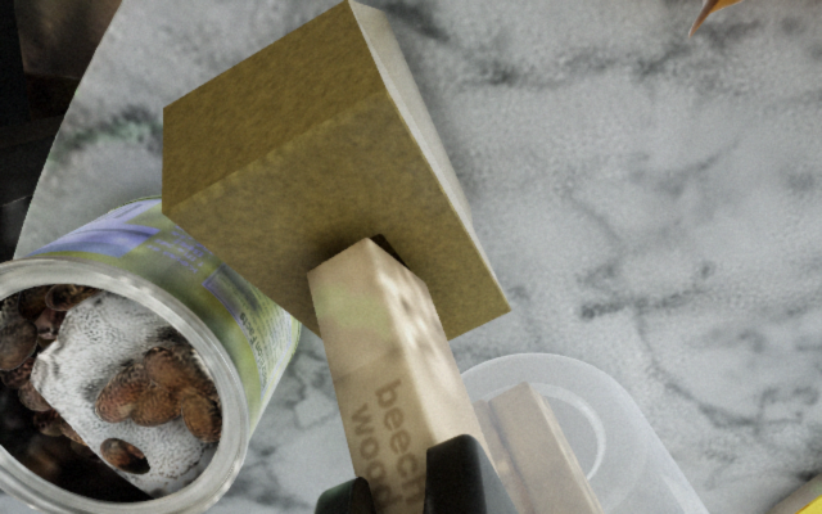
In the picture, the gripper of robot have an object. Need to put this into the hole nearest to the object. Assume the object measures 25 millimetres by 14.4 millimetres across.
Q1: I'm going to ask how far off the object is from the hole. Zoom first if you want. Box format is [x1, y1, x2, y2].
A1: [130, 94, 550, 514]
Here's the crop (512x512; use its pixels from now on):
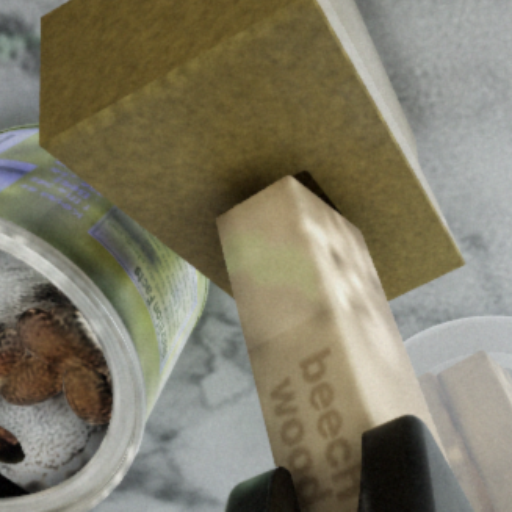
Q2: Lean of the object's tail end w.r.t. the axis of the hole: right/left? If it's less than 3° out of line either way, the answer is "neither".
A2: neither
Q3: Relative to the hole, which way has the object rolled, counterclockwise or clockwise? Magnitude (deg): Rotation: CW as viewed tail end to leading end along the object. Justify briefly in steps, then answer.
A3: Across its leading end, its midline runs from (257, 243) to (328, 202)
Matched to the hole, that would run from (254, 242) to (330, 204)
So it's rolled about 7° counterclockwise
=> counterclockwise, 7°
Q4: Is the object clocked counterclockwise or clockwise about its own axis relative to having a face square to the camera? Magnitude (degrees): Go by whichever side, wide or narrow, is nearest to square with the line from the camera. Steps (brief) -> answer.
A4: Across its leading end, its midline runs from (257, 243) to (328, 202)
Square to the camera, that would run from (250, 236) to (333, 210)
So it's rolled about 23° counterclockwise
=> counterclockwise, 23°
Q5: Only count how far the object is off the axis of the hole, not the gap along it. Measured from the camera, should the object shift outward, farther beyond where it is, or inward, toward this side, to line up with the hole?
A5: Outward
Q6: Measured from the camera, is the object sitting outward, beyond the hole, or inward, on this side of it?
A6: Inward
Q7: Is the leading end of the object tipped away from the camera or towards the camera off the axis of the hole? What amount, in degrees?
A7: towards, 6°
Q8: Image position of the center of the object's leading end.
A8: (292, 223)
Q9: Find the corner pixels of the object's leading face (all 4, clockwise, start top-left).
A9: (212, 217), (288, 171), (361, 229), (295, 266)
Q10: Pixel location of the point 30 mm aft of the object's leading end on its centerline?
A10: (345, 392)
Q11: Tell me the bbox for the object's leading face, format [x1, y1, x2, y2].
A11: [212, 171, 361, 266]
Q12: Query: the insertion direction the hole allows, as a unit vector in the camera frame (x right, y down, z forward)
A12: [-0.27, -0.73, 0.63]
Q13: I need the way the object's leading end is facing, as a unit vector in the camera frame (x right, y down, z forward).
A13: [-0.29, -0.79, 0.54]
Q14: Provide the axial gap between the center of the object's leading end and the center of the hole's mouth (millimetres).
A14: 3.0 mm
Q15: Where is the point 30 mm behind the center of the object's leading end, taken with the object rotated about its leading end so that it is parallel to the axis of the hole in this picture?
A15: (339, 385)
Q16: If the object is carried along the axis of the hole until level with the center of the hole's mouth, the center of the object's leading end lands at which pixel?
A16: (288, 210)
